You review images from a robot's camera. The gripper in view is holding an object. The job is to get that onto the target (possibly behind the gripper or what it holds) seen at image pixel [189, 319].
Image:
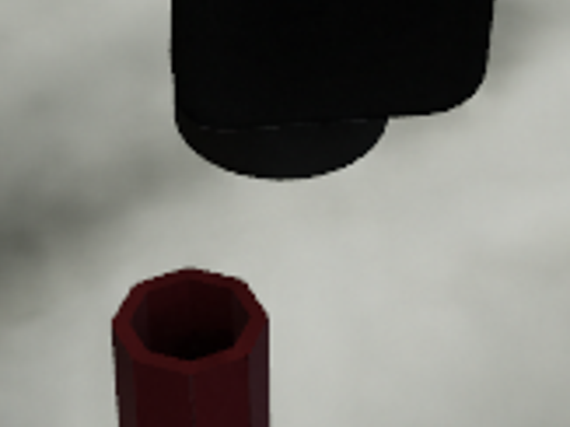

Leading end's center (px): (281, 112)
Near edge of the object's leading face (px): (285, 183)
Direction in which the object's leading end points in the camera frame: [-0.04, 0.76, 0.65]
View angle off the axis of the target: 47°
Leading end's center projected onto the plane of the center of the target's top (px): (283, 279)
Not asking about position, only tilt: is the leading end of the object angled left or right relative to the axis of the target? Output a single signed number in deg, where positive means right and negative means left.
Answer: -1
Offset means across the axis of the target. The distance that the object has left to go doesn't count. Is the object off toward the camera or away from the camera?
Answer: away from the camera
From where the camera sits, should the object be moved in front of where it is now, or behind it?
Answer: in front
